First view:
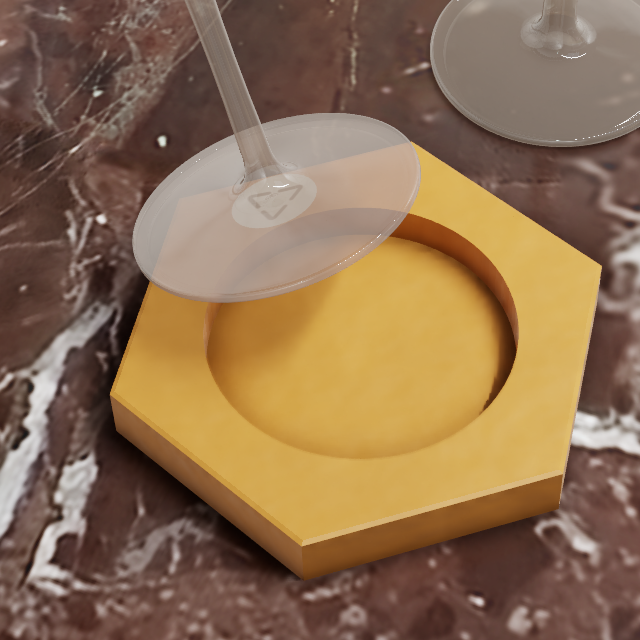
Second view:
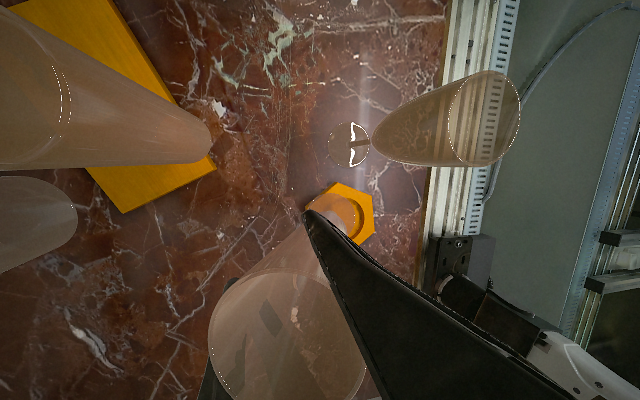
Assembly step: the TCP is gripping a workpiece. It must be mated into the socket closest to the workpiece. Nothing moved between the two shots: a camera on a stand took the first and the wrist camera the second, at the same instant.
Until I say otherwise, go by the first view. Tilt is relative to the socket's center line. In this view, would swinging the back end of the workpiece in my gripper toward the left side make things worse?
Yes
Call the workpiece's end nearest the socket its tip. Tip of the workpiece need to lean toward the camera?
No
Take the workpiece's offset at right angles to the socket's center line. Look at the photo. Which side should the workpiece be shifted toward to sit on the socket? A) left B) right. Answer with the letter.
B
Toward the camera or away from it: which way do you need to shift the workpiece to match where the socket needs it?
Toward
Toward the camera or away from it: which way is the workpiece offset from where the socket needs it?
Away
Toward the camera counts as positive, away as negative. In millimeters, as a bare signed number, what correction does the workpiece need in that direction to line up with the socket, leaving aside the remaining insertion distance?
21.5
